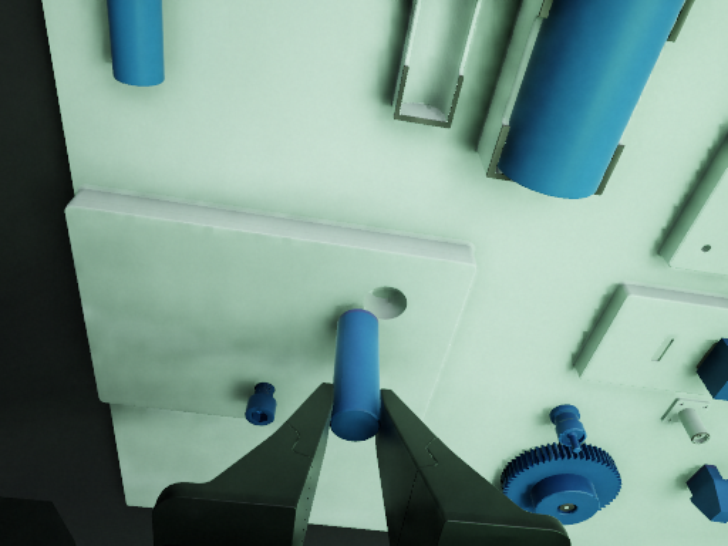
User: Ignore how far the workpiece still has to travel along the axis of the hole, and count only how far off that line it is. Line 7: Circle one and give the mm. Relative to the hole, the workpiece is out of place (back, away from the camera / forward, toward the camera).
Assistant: Back, away from the camera, 4 mm
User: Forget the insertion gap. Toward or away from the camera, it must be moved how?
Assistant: Toward the camera
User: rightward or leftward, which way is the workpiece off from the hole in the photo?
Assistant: leftward
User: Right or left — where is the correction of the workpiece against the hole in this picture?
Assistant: Right
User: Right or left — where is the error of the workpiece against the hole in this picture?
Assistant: Left
